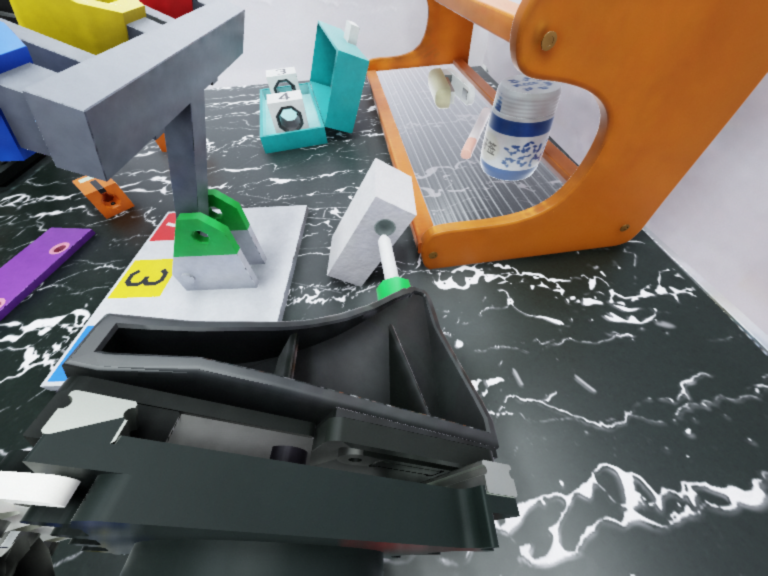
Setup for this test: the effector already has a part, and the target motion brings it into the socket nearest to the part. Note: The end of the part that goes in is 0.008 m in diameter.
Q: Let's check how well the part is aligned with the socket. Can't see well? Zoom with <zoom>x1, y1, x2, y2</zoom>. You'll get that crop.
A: <zoom>340, 180, 440, 280</zoom>
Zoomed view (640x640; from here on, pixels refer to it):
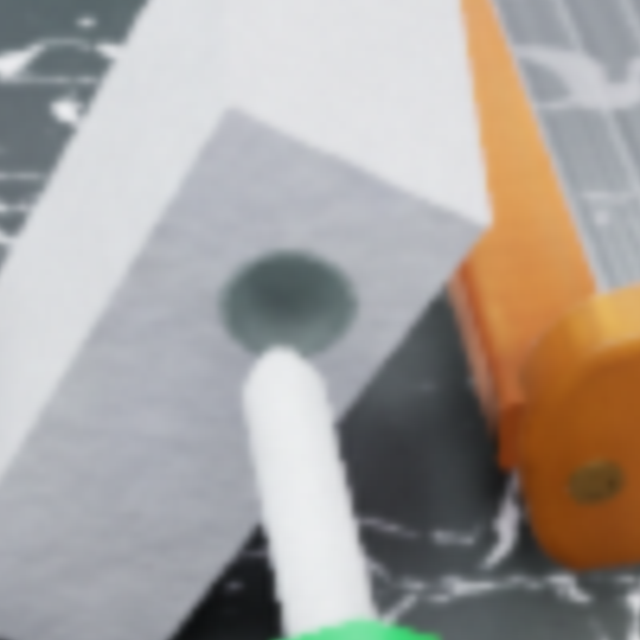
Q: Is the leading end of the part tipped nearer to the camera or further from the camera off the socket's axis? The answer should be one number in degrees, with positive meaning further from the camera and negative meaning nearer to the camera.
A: 0
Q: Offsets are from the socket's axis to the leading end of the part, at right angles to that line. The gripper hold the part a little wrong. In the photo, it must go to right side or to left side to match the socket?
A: Right side
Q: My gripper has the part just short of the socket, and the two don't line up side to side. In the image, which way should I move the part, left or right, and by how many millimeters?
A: Right, 1.2 mm
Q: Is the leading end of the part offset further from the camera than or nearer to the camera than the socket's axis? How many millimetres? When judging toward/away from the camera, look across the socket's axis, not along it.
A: 4.1 mm nearer
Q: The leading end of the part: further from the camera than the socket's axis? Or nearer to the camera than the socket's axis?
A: Nearer
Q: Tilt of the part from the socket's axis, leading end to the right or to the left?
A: Left
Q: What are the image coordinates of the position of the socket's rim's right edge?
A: (348, 304)
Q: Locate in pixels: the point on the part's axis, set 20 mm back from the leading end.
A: (306, 506)
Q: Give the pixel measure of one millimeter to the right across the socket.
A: 9.5
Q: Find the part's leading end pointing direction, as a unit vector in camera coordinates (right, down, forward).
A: [-0.13, -0.76, 0.63]
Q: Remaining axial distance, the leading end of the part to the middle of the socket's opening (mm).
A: 14.1 mm
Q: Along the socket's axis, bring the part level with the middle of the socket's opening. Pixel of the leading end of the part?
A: (275, 275)
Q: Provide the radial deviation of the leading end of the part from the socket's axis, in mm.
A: 4.3
